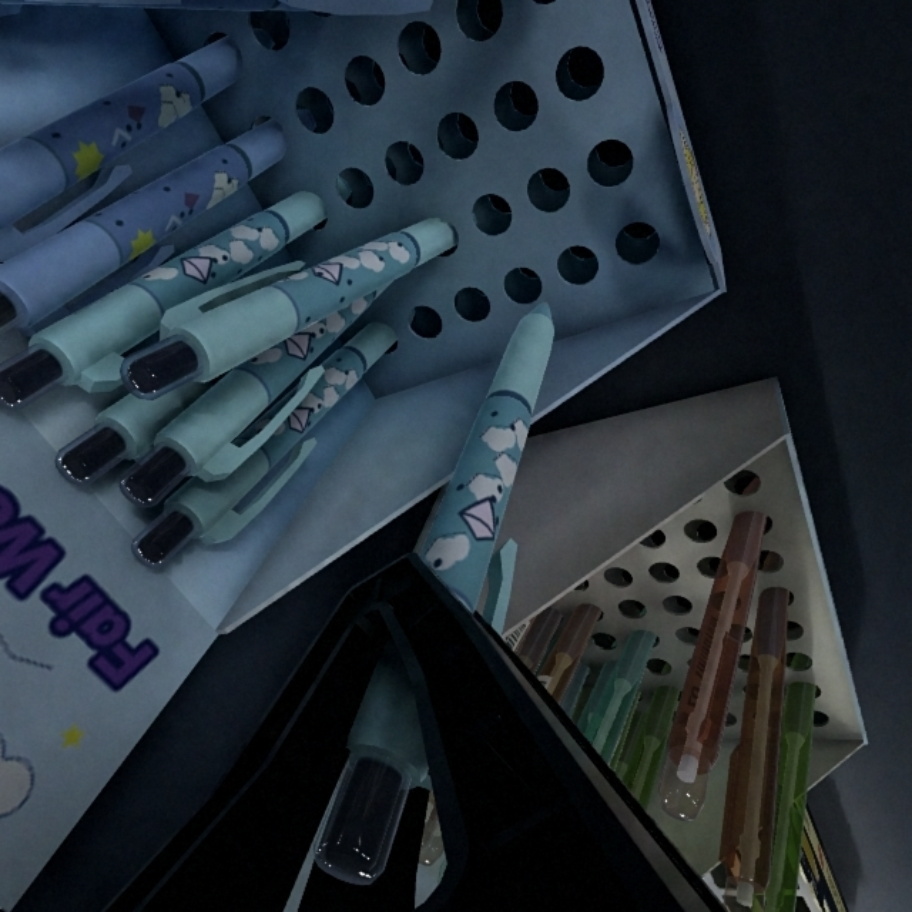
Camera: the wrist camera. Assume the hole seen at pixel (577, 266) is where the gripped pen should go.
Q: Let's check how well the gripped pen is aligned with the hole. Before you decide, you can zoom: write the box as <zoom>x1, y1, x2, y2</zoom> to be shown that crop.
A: <zoom>480, 210, 630, 360</zoom>
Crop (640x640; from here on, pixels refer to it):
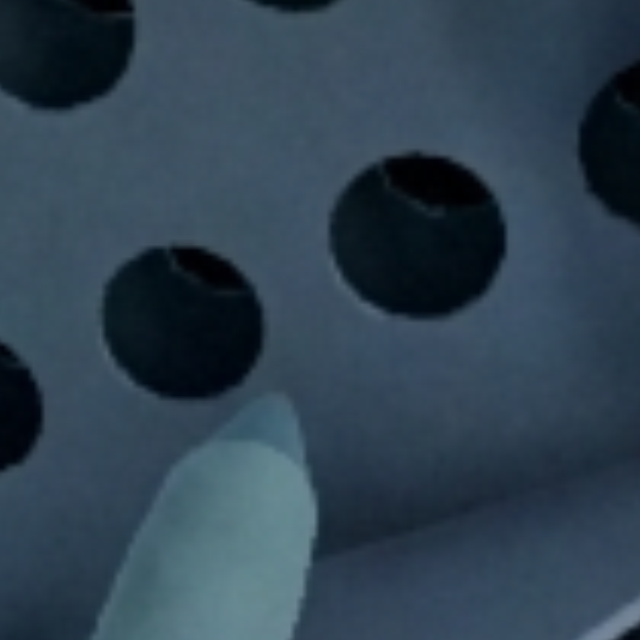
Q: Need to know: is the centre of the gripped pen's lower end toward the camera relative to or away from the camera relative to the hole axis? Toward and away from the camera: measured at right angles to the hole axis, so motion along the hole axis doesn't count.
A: Away
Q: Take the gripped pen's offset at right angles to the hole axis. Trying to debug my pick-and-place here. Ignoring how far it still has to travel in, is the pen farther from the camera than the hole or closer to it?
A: Farther
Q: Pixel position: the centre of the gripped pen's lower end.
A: (275, 408)
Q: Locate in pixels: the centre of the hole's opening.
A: (415, 240)
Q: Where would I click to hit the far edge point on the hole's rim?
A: (387, 320)
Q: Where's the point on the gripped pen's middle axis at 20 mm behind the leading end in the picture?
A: (220, 562)
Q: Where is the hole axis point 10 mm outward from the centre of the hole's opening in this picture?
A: (397, 298)
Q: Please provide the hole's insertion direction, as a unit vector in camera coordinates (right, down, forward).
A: [0.25, -0.59, 0.76]
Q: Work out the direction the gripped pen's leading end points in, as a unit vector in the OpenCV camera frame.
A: [0.26, -0.61, 0.75]
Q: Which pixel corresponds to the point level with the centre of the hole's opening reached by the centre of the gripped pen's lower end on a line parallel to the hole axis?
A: (316, 295)
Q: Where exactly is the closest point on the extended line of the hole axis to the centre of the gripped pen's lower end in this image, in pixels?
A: (381, 351)
